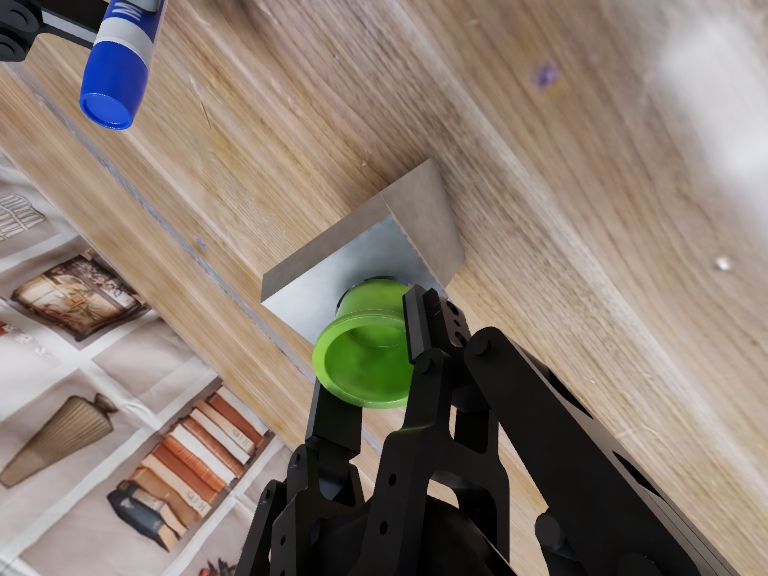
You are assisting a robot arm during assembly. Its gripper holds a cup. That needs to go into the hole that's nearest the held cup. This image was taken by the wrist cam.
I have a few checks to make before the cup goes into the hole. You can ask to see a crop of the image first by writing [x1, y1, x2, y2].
[280, 200, 450, 370]
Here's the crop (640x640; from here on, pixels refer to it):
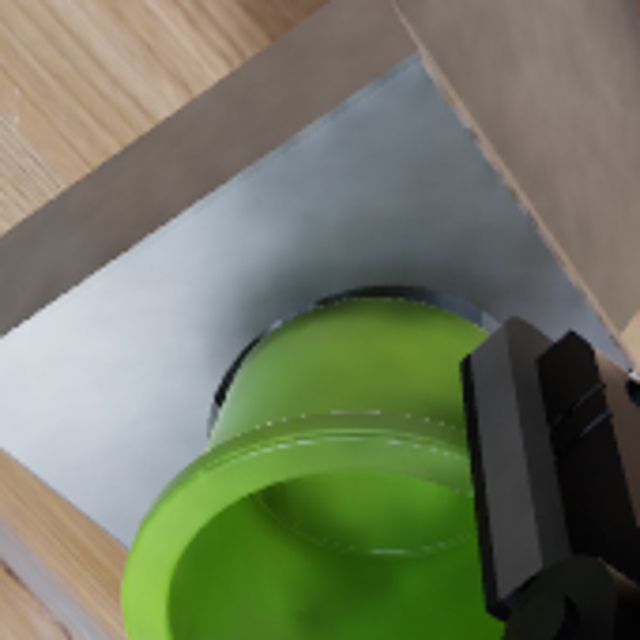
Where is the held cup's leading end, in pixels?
(382, 430)
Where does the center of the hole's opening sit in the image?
(369, 419)
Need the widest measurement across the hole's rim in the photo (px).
324
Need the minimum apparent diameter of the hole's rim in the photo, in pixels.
241
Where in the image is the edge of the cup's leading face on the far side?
(416, 547)
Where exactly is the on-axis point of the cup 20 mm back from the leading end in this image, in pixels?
(373, 534)
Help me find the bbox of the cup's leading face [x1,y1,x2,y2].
[225, 294, 541, 549]
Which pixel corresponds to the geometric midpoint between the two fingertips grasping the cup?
(379, 548)
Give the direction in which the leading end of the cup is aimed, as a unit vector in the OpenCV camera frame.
[0.05, -0.54, 0.84]
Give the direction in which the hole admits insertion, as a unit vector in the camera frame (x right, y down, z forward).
[-0.23, -0.58, 0.78]
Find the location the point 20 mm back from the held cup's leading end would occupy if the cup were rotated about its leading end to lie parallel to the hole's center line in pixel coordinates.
(420, 541)
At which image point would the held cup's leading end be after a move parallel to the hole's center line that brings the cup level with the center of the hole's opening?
(367, 386)
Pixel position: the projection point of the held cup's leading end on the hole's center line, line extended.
(384, 463)
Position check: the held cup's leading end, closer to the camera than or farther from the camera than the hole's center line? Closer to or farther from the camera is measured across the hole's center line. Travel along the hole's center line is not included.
closer
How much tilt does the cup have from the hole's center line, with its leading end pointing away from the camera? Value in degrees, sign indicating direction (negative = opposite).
8
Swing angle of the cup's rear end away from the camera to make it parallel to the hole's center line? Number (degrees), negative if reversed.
8
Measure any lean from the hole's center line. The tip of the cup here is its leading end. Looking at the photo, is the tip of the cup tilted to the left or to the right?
To the right.
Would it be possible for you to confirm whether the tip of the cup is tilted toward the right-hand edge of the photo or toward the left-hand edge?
It is tilted toward the right-hand edge.
